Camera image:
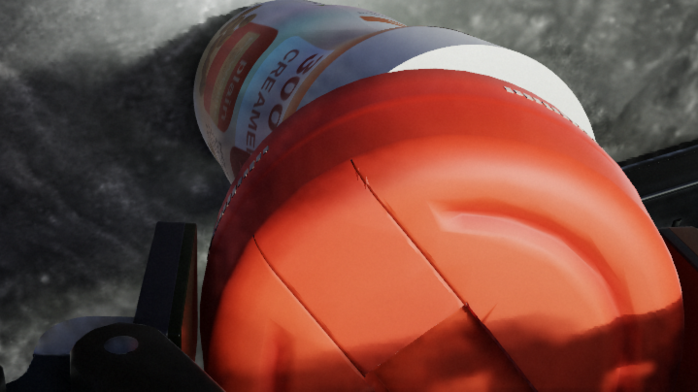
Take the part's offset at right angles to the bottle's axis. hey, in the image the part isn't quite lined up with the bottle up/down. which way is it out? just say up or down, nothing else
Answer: down

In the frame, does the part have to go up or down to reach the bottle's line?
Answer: It has to go up in the frame.

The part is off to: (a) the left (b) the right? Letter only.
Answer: a

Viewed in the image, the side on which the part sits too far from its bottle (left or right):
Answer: Left

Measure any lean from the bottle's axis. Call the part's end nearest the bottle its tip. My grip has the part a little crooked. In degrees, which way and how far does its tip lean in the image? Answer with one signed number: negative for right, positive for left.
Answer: -12°

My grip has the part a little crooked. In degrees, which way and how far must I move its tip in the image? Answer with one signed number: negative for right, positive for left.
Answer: 12°

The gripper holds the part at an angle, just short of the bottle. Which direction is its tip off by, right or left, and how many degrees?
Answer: Right, 12 degrees

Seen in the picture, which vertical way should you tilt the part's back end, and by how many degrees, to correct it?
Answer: Up, 9°

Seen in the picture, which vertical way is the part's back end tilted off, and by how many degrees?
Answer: Down, 9°

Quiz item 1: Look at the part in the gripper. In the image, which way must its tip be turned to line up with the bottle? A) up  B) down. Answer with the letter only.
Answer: B
